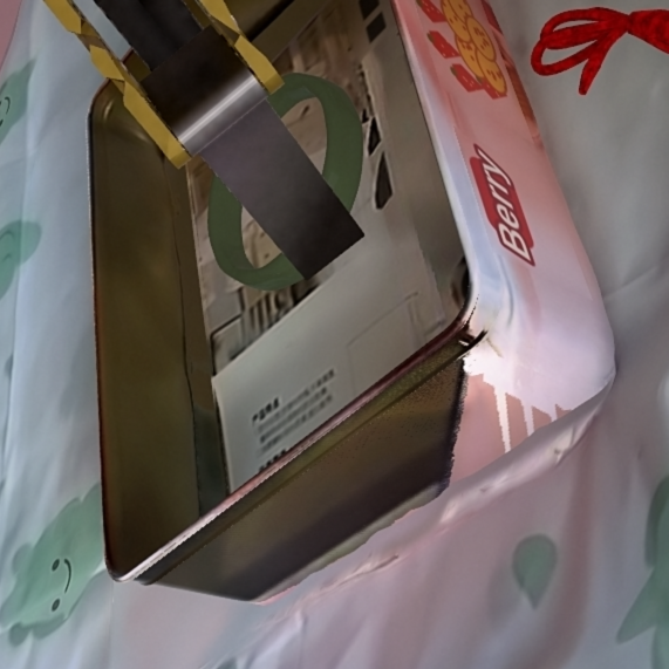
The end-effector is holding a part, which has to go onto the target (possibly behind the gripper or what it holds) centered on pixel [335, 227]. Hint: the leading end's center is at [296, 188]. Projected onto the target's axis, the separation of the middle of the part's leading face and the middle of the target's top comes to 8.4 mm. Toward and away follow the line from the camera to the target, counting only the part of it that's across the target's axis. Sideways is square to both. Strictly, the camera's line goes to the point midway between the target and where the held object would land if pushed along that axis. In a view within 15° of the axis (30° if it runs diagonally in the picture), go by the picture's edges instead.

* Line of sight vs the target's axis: 55.1°
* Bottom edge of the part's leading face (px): [258, 286]
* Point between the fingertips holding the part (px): [288, 194]
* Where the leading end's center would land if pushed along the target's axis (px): [316, 197]
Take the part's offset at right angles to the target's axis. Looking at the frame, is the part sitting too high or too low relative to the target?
Too high
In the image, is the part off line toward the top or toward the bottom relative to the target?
Toward the top
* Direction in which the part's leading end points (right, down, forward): [0.79, 0.20, 0.58]
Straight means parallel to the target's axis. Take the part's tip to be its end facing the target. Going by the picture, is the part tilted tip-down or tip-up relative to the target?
tip-up
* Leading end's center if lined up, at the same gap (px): [315, 217]
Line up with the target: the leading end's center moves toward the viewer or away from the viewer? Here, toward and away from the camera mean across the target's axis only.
Toward
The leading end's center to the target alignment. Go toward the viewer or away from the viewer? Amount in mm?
17.4 mm toward
